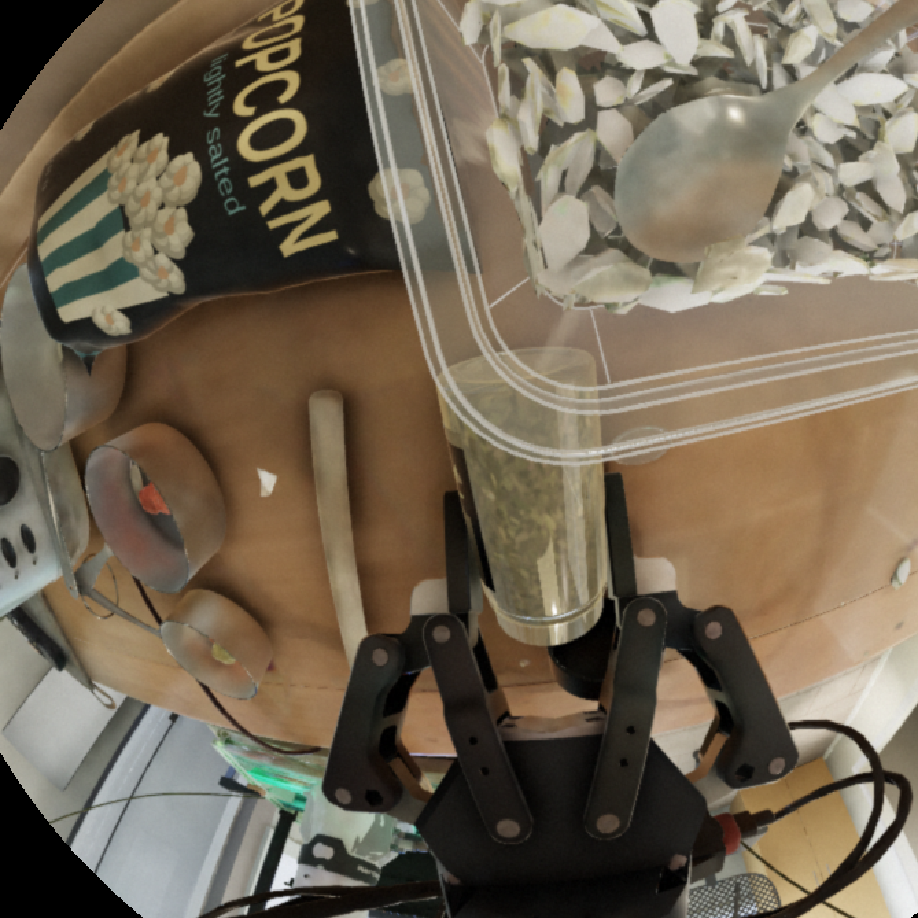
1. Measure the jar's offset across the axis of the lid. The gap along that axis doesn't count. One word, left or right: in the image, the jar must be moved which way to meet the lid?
right
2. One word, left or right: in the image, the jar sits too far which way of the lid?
left
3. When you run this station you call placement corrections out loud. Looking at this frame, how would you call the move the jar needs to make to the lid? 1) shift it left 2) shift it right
2
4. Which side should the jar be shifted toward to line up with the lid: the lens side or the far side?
the lens side
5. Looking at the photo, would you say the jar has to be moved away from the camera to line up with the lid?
No
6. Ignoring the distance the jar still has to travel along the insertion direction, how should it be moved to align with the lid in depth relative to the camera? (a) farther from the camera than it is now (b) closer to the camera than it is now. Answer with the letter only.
b
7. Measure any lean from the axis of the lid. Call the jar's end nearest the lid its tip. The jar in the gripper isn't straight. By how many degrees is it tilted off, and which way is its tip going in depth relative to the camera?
4°, tip away from the camera
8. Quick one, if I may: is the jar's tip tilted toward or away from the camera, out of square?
Away
